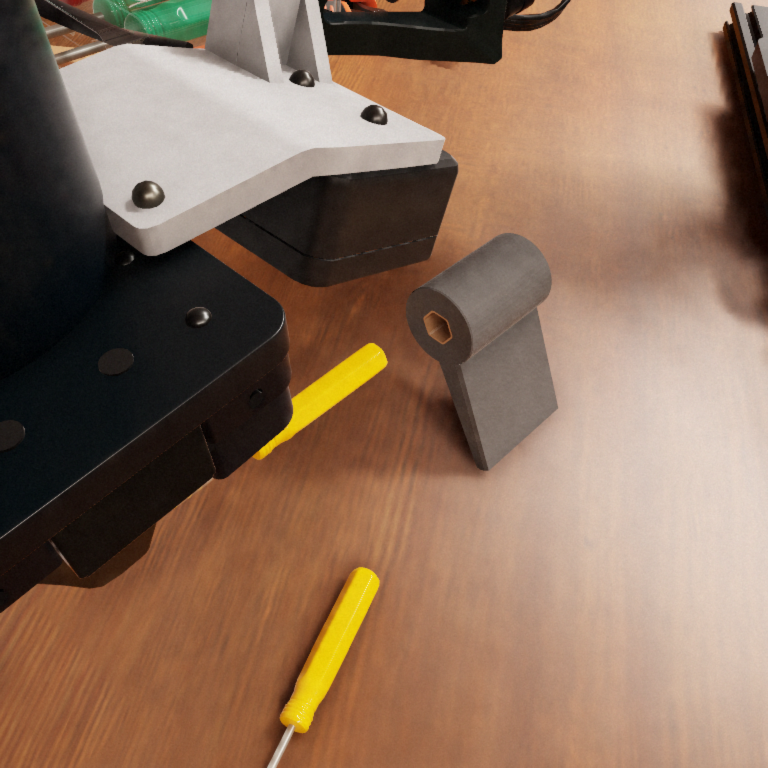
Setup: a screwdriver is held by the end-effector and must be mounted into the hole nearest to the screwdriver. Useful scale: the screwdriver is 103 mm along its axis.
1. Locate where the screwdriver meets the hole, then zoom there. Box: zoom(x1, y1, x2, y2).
zoom(240, 250, 490, 500)
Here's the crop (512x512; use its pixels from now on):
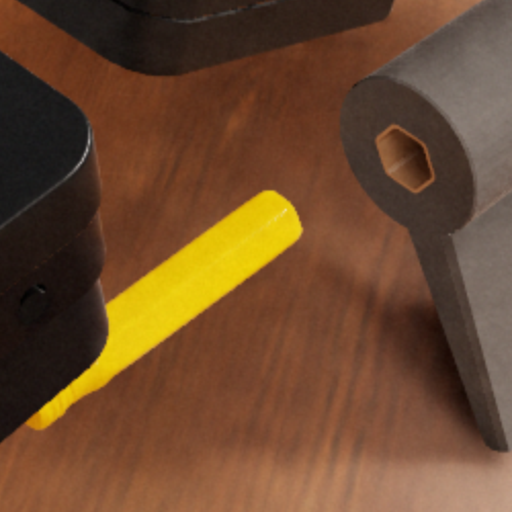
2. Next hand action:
Shift the screwdriver 4.0 mm down in the image and 2.8 mm farther from the camera. Then guide it straight in.
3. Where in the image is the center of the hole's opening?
(404, 158)
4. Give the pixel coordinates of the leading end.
(285, 211)
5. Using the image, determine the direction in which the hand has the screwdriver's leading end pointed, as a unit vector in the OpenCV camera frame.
[0.68, -0.52, 0.52]
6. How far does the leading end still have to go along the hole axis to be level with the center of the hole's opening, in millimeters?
26.5 mm
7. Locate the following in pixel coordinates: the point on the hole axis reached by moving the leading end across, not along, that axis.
(292, 239)
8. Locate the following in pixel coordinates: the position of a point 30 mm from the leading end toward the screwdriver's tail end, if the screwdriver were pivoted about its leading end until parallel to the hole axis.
(140, 313)
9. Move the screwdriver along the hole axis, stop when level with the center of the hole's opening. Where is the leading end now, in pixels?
(399, 132)
